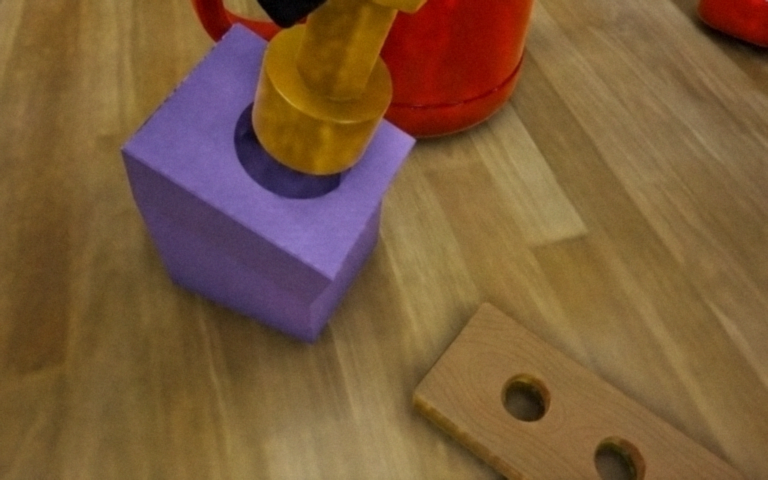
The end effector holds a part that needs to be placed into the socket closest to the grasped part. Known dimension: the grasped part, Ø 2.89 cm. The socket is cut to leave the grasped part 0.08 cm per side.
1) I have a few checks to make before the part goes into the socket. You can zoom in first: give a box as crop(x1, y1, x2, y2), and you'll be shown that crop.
crop(170, 0, 460, 290)
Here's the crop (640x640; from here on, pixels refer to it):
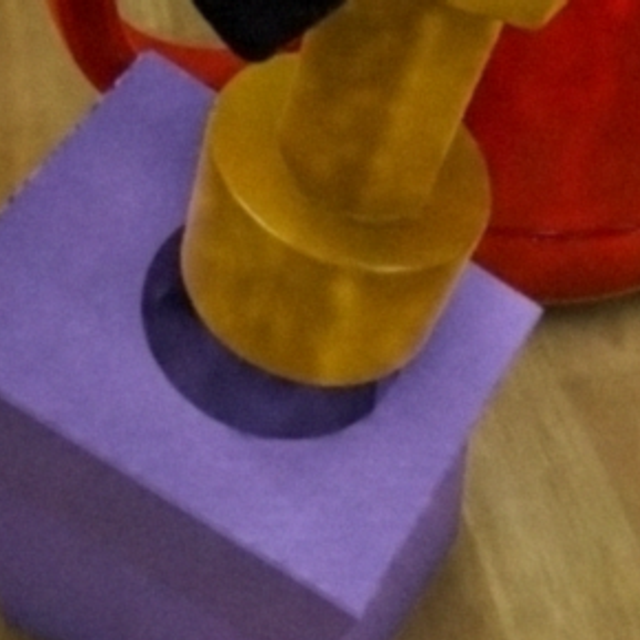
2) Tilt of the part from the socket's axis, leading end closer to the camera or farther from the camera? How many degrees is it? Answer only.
9° closer
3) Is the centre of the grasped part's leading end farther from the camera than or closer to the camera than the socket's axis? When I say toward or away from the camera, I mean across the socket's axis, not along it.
Farther
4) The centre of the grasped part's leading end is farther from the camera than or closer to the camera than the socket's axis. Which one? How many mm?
2 mm farther
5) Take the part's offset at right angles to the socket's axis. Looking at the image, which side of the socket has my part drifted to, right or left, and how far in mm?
Right, 2 mm
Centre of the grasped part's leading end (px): [311, 280]
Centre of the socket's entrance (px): [278, 317]
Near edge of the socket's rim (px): [235, 431]
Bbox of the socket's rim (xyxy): [141, 202, 406, 439]
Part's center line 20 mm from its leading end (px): [356, 153]
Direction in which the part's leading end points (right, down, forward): [-0.33, 0.45, 0.83]
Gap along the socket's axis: 6 mm
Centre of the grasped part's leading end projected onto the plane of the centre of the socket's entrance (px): [301, 307]
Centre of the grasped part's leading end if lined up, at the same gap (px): [287, 290]
